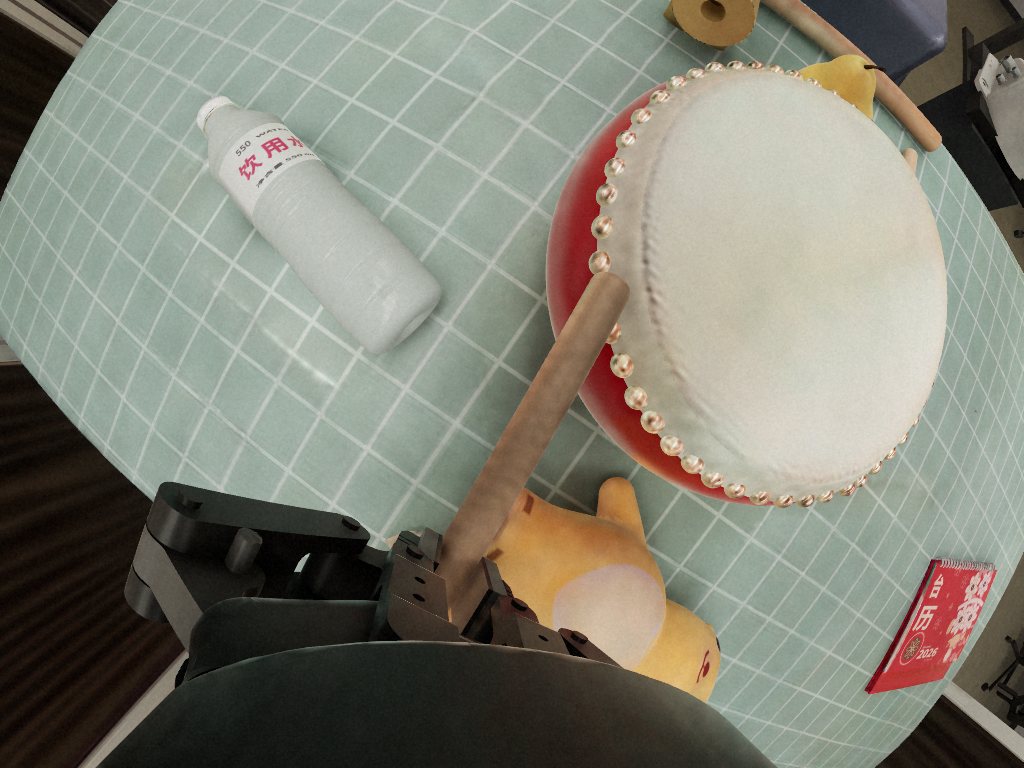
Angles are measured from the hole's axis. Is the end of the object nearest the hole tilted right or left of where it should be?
right
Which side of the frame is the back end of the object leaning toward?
Left
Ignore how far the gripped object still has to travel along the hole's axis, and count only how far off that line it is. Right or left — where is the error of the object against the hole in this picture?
Right
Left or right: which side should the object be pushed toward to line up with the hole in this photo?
left
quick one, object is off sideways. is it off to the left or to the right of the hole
to the right
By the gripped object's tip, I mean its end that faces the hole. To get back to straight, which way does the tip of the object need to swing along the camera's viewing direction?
Away from the camera
